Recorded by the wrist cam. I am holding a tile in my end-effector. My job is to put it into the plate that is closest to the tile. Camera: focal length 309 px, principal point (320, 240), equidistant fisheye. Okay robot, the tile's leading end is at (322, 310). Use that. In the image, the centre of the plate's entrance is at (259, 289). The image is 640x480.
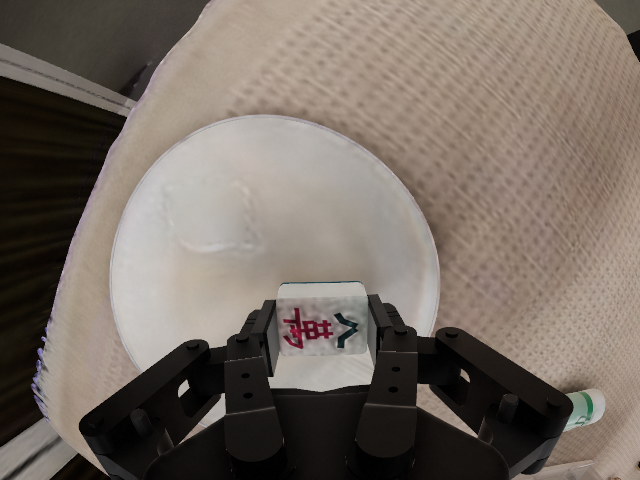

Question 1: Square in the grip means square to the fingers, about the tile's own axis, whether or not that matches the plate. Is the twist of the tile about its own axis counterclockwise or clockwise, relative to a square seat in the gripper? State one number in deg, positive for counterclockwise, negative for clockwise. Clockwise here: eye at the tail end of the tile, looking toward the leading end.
-2

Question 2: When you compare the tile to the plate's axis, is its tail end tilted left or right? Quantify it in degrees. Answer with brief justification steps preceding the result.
Leading end at (322, 310)
10 mm back along its center line: (322, 319)
If it were straight, that would be at (322, 317)
The difference has a component of 0.8 px right
At about 2.03 px/mm, that's 0.8 / 2.03 = 0.4 mm
Its tail end leans asin(0.4 / 10) = 2° that way, so its leading end points left
Answer: 2 deg right

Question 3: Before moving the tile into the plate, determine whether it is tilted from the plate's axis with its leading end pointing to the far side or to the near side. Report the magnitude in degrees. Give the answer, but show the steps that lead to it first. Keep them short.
If it were straight, the tile would be seen about 22° from end-on
It's seen about 28° from end-on
Its tail end leans 28 - 22 = 6° to the far side, so its leading end points to the near side
Answer: 6 deg to the near side

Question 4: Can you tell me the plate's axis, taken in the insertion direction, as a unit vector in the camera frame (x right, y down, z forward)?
[0.00, -0.15, 0.99]

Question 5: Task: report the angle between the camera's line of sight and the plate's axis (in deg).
21

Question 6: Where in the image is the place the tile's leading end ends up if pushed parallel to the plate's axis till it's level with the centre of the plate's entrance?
(322, 299)
